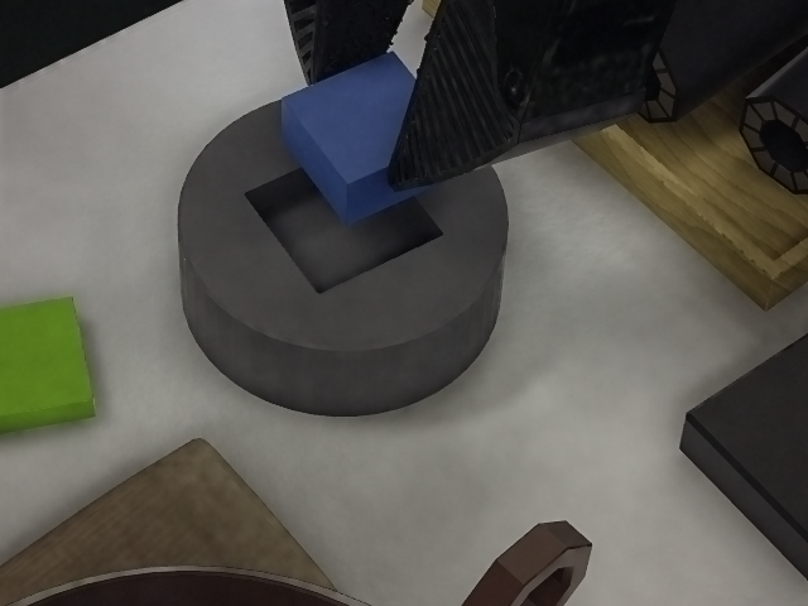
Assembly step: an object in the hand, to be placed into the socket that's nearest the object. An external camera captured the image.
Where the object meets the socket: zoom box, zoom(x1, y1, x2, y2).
zoom(200, 0, 620, 420)
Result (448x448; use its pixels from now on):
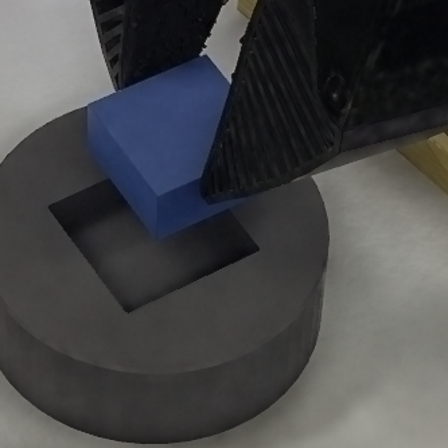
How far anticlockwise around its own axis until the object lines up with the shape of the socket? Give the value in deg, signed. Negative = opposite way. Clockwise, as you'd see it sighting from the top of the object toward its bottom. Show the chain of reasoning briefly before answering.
Across its bottom, its midline runs from (121, 194) to (239, 143)
Matched to the socket, that would run from (121, 195) to (239, 142)
So it's rolled about 1° clockwise
So: 1
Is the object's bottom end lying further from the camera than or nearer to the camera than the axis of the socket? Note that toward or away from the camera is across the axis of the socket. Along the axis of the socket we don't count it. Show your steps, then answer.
Bottom at (180, 168), socket at (153, 228)
Gap along the axis ≈ 3.2 mm
Pushed straight in, it lands at (180, 180)
Its miss has a component of 48.7 px further from the camera
Scale that way ≈ 4.49 px/mm
Offset = 48.7 / 4.49 = 10.8 mm
So: further
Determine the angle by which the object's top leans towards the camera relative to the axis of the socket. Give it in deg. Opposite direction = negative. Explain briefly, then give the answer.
If it were straight, the object would be seen about 39° from end-on
It's seen about 41° from end-on
Its top leans 41 - 39 = 2° further from the camera, so its bottom points nearer to the camera
So: -2
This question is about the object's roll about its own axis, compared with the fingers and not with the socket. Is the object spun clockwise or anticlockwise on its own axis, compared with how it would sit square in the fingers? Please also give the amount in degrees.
1 degree clockwise
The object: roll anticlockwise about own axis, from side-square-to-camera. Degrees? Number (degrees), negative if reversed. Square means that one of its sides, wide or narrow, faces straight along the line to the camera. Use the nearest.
32
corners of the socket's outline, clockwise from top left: (46, 206), (178, 146), (260, 249), (126, 313)
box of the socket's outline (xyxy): [46, 146, 260, 313]
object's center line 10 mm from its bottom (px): (182, 130)
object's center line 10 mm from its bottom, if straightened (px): (182, 131)
